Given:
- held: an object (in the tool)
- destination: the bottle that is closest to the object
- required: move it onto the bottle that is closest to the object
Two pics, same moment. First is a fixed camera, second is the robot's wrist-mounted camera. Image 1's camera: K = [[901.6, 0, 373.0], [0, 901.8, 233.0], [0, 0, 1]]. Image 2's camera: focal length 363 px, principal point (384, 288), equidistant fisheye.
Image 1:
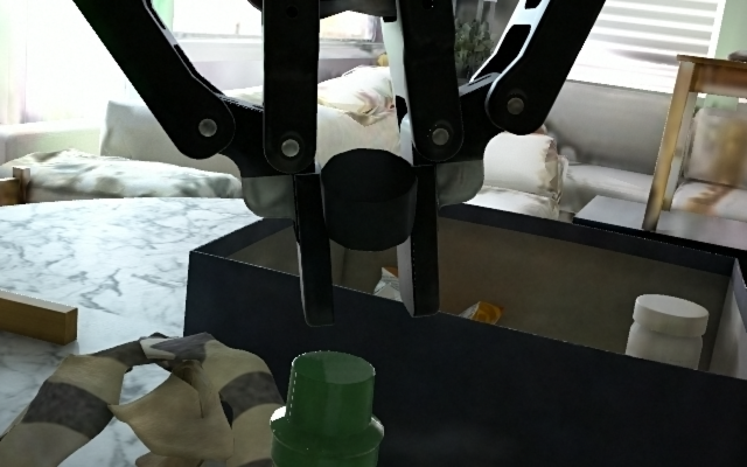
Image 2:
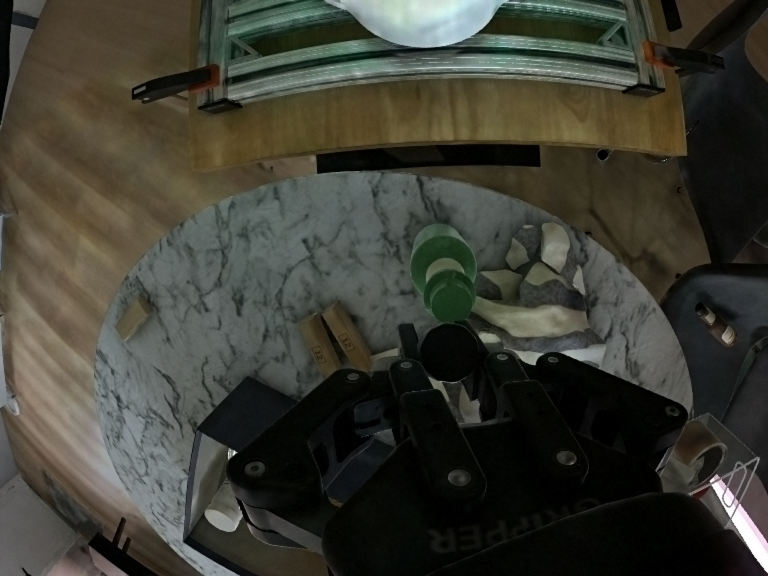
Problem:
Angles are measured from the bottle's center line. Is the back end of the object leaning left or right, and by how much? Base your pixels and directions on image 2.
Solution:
Right, 12°

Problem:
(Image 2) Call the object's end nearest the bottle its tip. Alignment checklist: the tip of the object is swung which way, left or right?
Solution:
left

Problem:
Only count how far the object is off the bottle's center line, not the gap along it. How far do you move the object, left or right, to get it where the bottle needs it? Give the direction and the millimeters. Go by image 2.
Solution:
7.1 mm right

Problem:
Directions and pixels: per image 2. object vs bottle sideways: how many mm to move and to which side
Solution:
7.1 mm, right

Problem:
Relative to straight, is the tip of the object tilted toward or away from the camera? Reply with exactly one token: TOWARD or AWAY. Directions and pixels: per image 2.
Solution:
AWAY

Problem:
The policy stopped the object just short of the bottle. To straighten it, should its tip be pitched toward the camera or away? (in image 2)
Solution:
Its tip should be pitched toward the camera.

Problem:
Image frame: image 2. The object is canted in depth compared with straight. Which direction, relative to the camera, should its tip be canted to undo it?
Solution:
Toward the camera

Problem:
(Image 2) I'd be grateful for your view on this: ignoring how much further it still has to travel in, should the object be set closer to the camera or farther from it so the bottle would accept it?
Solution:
closer

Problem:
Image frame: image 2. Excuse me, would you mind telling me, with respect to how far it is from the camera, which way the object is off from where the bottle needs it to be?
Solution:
Too far from the camera

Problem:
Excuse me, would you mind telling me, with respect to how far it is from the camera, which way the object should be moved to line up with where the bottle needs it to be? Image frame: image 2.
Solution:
Nearer the camera
